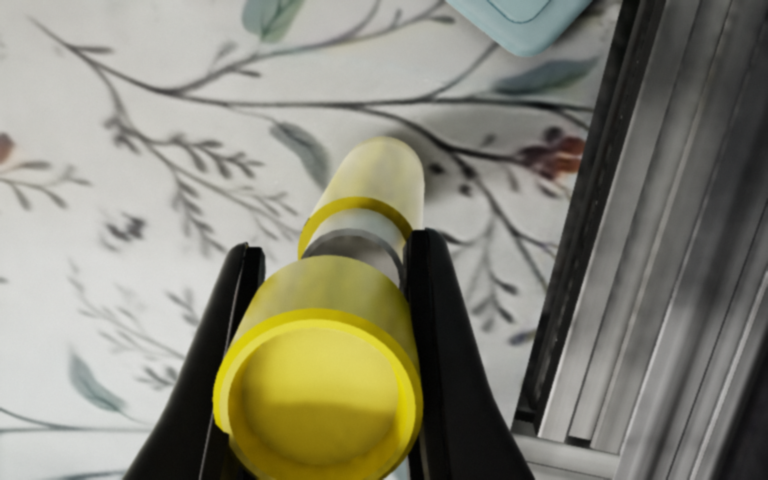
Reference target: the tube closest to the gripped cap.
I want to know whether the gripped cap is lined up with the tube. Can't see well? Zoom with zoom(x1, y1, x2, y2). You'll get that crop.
zoom(200, 120, 530, 450)
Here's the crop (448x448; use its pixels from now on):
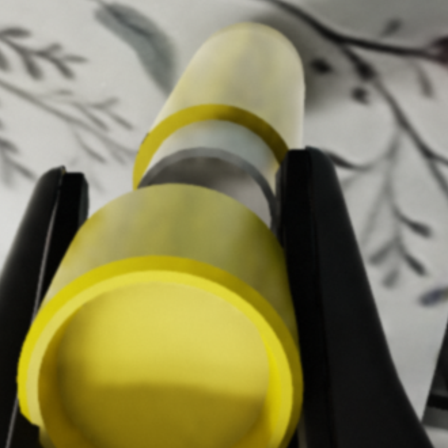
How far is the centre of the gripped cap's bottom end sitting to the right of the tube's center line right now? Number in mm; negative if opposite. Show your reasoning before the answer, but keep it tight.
Leading end at (176, 295), tube at (203, 220)
Gap along the axis ≈ 24.4 mm
Pushed straight on, it lands at (200, 220)
Its miss has a component of 3.5 px to the left
Scale that way ≈ 7.59 px/mm
Offset = 3.5 / 7.59 = 0.5 mm
Answer: -0.5
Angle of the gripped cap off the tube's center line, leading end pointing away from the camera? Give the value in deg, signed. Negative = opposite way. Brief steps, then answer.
If it were straight, the gripped cap would be seen about 25° from end-on
It's seen about 23° from end-on
Its tail end leans 25 - 23 = 2° nearer to the camera, so its leading end points further from the camera
Answer: 2
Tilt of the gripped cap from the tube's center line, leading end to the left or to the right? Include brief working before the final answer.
Leading end at (176, 295)
20 mm back along its center line: (161, 382)
If it were straight, that would be at (147, 384)
The difference has a component of 12.7 px to the right
At about 10.95 px/mm, that's 12.7 / 10.95 = 1.2 mm
Its tail end leans asin(1.2 / 20) = 3° that way, so its leading end points to the left
Answer: Left
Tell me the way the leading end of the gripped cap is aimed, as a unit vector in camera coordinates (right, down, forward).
[0.00, -0.27, 0.96]
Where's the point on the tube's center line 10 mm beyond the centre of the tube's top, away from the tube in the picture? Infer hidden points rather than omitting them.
(195, 248)
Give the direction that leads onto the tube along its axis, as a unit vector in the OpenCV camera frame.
[0.06, -0.29, 0.96]
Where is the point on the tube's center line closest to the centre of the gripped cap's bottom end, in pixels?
(180, 295)
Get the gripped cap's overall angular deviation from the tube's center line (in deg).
4
